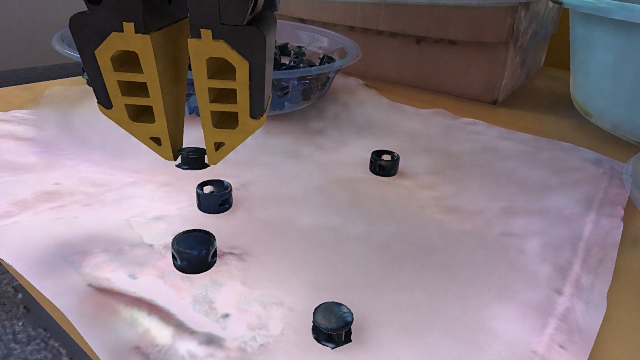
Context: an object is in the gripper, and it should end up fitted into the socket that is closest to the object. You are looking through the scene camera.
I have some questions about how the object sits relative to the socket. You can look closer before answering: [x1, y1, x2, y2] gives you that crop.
[150, 110, 260, 220]
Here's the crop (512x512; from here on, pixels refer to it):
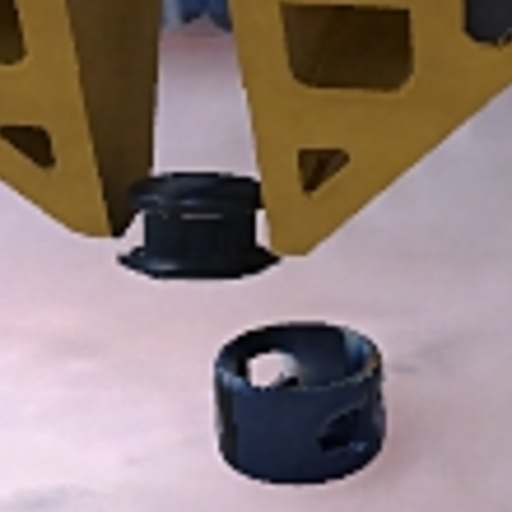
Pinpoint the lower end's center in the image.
(200,264)
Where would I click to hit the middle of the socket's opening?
(298,356)
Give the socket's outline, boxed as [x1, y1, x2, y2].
[228, 326, 367, 388]
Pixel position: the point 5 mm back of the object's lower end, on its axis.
(200,213)
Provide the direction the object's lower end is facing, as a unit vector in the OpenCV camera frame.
[-0.07, 0.96, 0.26]
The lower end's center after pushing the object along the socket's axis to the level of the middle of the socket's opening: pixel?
(206,368)
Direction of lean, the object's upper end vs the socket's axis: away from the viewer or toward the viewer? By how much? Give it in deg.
Away, 11 degrees
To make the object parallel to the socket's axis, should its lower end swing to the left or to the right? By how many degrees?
Right, 3 degrees
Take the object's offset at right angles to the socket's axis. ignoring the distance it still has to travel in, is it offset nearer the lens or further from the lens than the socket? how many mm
nearer the lens, 2 mm
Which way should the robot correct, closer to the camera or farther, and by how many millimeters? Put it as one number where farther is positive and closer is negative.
+2 mm
